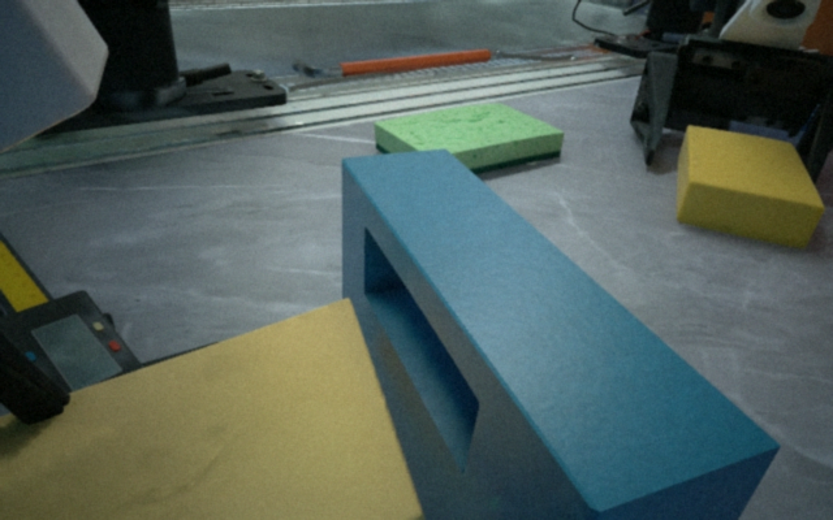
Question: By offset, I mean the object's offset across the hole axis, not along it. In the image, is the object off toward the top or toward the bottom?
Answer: Bottom
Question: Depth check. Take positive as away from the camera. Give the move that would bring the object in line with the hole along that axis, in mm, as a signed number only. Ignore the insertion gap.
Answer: -5.6
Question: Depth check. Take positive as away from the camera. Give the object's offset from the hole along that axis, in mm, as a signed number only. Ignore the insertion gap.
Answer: +5.6
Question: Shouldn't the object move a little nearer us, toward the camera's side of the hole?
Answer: Yes
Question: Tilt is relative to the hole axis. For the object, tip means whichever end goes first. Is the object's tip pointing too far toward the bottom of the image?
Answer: No
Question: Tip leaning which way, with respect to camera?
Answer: Toward the camera.
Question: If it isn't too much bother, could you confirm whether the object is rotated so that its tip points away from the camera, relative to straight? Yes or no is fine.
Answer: No
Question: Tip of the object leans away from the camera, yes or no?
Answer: No
